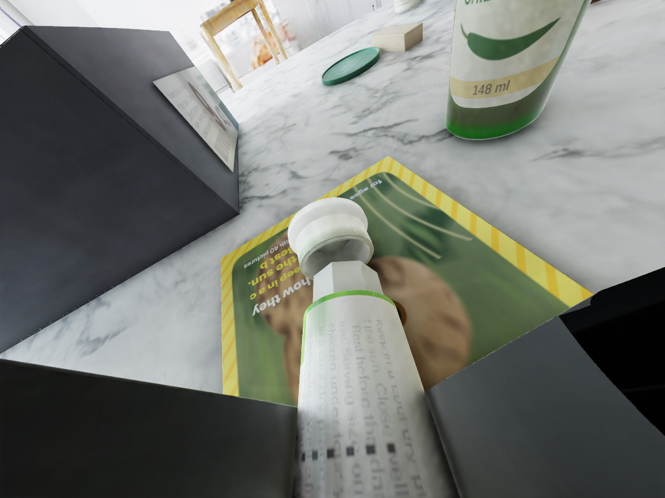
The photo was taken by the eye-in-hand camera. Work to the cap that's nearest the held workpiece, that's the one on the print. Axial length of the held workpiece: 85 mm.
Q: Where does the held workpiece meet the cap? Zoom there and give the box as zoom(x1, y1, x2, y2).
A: zoom(150, 88, 560, 498)
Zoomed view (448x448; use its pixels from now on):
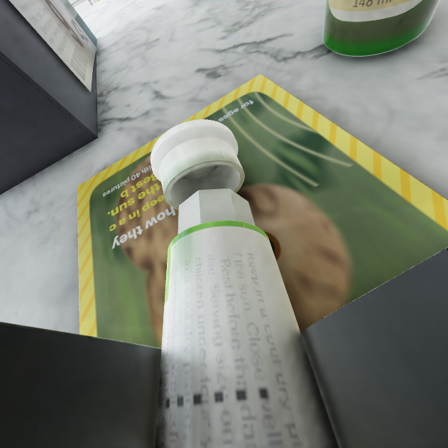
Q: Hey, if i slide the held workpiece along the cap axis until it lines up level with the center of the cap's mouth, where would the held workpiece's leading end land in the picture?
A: (206, 192)
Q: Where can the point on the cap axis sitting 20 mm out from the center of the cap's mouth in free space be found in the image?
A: (224, 244)
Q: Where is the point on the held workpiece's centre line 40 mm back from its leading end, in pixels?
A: (234, 376)
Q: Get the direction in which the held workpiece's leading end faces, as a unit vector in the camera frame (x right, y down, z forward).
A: [-0.05, -0.66, 0.75]
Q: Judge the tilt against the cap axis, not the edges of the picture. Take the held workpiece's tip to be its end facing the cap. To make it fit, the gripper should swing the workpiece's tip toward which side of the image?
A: Left
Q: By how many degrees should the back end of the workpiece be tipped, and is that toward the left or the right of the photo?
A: 9°, toward the right.
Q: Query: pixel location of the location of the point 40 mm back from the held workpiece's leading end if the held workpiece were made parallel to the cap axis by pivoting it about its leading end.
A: (266, 368)
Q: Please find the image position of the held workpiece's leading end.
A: (213, 212)
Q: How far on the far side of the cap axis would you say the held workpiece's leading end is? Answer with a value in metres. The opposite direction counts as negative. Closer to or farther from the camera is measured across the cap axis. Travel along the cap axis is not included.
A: 0.0025
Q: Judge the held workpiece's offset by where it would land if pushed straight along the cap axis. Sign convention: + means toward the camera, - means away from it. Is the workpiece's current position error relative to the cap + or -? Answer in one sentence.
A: The error is -.
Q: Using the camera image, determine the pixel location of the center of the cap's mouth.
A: (205, 189)
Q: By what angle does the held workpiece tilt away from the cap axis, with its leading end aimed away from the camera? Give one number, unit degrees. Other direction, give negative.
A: 13
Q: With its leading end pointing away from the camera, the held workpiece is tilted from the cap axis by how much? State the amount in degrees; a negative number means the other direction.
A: 13
